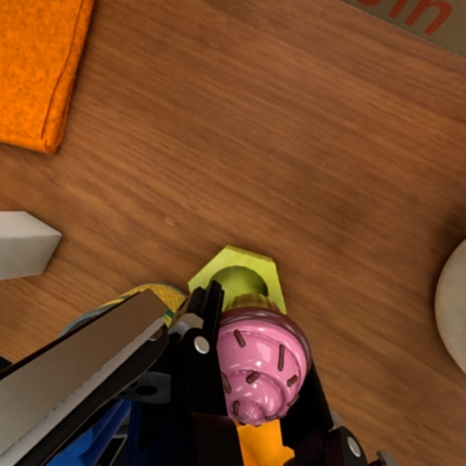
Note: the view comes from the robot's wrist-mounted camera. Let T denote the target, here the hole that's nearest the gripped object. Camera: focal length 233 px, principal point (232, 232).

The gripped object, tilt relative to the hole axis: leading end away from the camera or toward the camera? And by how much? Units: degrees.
18 deg toward

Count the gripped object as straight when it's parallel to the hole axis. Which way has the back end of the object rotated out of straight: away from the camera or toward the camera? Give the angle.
Away from the camera, 18°

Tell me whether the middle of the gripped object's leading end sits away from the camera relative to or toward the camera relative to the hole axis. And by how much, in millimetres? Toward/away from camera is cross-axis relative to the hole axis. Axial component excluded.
6 mm away

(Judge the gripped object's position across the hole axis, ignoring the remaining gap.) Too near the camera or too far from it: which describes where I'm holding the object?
Too far from it.

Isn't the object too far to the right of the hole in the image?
Yes

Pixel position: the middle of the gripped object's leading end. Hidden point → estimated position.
(251, 317)

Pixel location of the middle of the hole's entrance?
(236, 298)

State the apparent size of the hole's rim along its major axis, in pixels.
66

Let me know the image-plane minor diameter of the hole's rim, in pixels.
65

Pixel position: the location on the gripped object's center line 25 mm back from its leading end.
(252, 354)

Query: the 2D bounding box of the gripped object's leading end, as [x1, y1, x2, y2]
[221, 291, 281, 340]

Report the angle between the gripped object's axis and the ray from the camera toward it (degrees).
39

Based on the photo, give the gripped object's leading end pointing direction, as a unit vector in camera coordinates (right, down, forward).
[0.06, -0.33, 0.94]

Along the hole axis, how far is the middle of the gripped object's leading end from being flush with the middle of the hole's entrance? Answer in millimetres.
13 mm

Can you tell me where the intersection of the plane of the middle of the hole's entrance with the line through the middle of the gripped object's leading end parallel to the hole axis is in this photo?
(250, 309)

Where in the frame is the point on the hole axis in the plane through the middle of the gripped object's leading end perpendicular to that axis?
(235, 305)

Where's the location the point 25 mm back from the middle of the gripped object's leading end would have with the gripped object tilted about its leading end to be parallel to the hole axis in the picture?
(252, 339)
